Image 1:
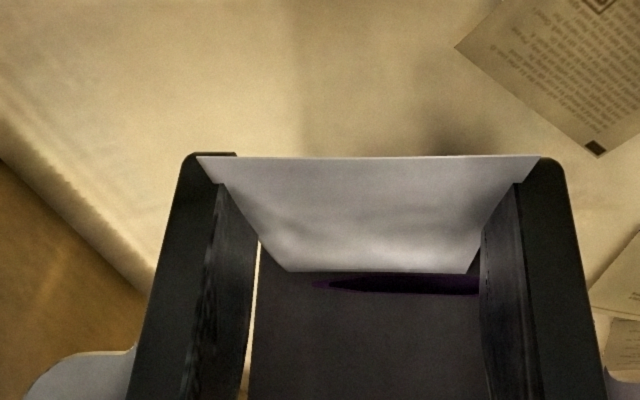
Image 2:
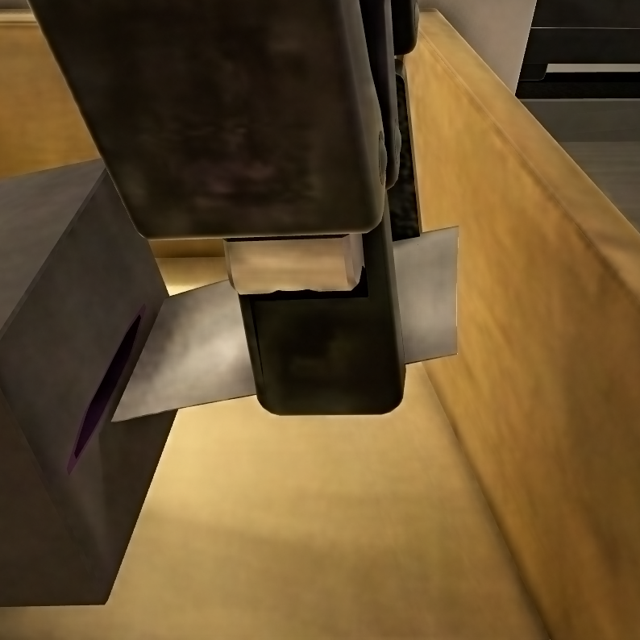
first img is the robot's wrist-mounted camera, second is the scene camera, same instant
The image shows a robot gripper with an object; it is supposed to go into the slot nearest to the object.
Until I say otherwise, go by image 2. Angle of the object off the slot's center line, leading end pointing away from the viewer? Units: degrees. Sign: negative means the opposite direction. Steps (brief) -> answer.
If it were straight, the object would be seen about 65° from end-on
It's seen about 65° from end-on
Its back end leans 65 - 65 = 0°
Final answer: 0
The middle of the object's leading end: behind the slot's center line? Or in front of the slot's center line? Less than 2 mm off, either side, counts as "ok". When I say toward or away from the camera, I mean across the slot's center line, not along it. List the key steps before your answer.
Image 2: leading end at (138,356), slot at (110,380)
Image 1: leading end at (374,272), slot at (419,284)
Let g be the gap along the axis, d the offset away from image 2's camera, and s the offset downward in image 2
s ≈ -3.7 mm
In image 2 it looks 5.5 mm out along the axis: 0.9 g + 0.44 d + 0.01 s = 5.5
In image 1 it looks -9.6 mm across the axis (right is positive): -0.95 d + 0.3 s = -9.6
Solving: g = 1.8 mm, d = 8.9 mm
Final answer: Behind
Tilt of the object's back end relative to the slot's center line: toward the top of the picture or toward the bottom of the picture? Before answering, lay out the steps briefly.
Leading end at (138,356)
50 mm back along its center line: (406,292)
If it were straight, that would be at (413,322)
The difference has a component of 30.5 px toward the top of the picture
At about 6.12 px/mm, that's 30.5 / 6.12 = 5.0 mm
Its back end leans asin(5.0 / 50) = 6° that way, so its leading end points toward the bottom of the picture
Final answer: Up
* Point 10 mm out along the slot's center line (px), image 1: (423,270)
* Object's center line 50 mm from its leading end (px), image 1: (360,186)
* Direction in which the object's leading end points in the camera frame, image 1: [0.13, 0.34, 0.93]
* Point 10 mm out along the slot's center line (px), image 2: (162,374)
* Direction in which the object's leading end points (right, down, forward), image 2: [-0.89, 0.25, 0.39]
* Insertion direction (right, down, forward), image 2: [-0.91, 0.15, 0.38]
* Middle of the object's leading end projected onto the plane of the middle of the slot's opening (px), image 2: (129,357)
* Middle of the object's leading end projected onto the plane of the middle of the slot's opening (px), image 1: (374,274)
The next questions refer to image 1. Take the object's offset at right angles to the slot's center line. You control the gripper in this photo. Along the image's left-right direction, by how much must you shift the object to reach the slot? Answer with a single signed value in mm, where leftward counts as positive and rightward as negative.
-9.6 mm
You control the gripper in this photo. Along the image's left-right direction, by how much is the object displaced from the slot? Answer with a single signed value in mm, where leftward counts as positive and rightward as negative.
+9.6 mm
